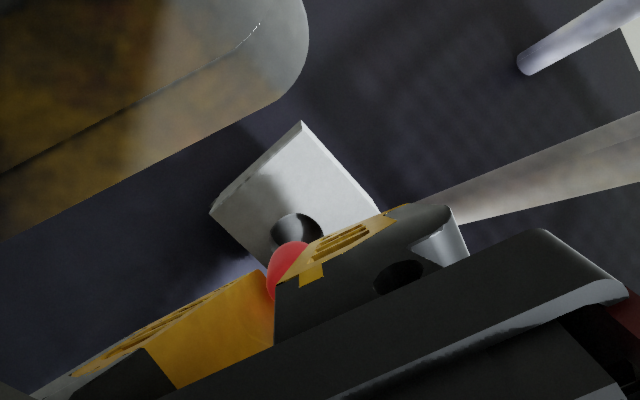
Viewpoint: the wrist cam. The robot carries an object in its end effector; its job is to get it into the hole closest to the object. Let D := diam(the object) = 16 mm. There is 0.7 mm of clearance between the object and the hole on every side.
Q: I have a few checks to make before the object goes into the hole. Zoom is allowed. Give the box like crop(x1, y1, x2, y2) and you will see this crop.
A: crop(230, 190, 360, 320)
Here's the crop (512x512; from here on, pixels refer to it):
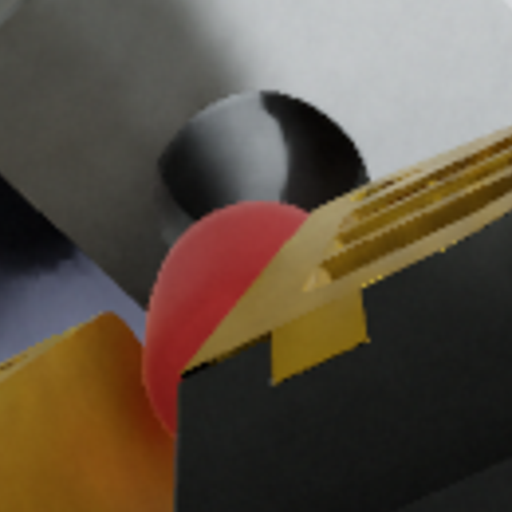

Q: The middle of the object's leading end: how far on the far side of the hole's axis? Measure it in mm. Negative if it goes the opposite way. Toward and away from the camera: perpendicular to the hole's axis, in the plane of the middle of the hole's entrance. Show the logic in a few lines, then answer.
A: Leading end at [261, 299], hole at [261, 195]
Gap along the axis ≈ 10.1 mm
Pushed straight in, it lands at [260, 246]
Its miss has a component of 50.8 px away from the camera
Scale that way ≈ 11.34 px/mm
Offset = 50.8 / 11.34 = 4.5 mm
So: 4.5

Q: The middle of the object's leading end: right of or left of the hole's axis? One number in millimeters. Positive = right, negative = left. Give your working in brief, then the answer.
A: Leading end at [261, 299], hole at [261, 195]
Gap along the axis ≈ 10.1 mm
Pushed straight in, it lands at [260, 246]
Its miss has a component of 1.7 px left
Scale that way ≈ 12.25 px/mm
Offset = 1.7 / 12.25 = 0.1 mm
So: -0.1

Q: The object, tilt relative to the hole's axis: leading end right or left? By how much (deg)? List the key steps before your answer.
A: Leading end at [261, 299]
10 mm back along its center line: [255, 353]
If it were straight, that would be at [262, 360]
The difference has a component of 7.3 px left
At about 14.15 px/mm, that's 7.3 / 14.15 = 0.5 mm
Its back end leans asin(0.5 / 10) = 3° that way, so its leading end points right
So: 3 degrees right

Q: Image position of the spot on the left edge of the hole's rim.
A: [150, 198]

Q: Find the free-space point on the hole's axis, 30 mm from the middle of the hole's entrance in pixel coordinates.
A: [265, 369]

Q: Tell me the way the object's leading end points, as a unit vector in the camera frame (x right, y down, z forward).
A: [-0.01, -0.23, 0.97]
